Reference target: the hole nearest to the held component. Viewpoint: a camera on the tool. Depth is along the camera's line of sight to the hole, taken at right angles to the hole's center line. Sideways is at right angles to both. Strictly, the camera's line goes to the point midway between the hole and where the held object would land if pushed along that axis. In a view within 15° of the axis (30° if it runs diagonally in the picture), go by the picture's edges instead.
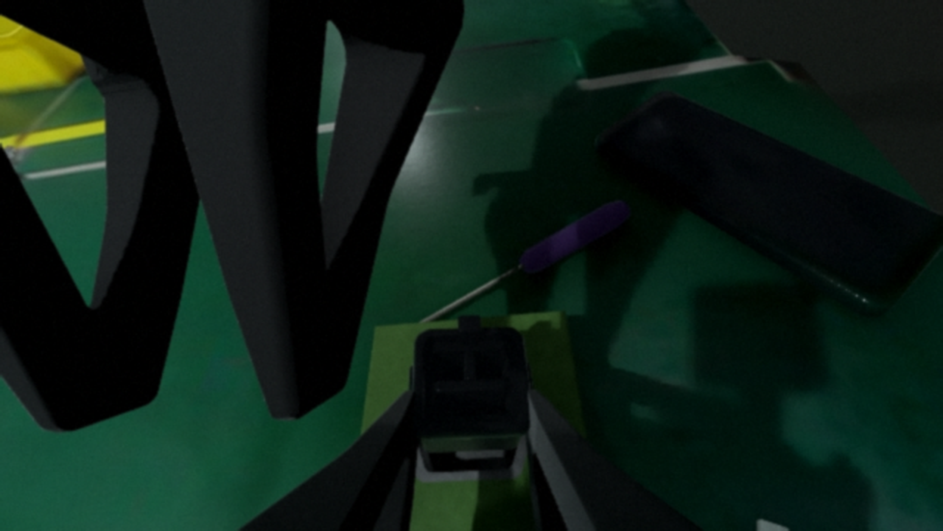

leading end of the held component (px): (469, 406)
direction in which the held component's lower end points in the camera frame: [-0.03, 0.60, 0.80]
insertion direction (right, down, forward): [0.14, 0.58, 0.80]
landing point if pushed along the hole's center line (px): (478, 426)
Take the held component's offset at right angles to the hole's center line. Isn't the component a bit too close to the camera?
Yes
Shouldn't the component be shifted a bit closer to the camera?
No
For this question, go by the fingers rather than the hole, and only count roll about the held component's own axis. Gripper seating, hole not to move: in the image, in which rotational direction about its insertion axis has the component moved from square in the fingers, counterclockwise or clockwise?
Counterclockwise
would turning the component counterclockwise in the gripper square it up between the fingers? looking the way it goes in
no
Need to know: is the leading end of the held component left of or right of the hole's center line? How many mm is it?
right, 3.1 mm
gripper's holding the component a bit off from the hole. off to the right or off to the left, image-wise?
to the right
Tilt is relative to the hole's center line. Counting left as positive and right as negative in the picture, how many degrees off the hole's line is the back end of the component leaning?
-9°
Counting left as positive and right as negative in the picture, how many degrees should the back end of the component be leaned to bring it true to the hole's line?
9°
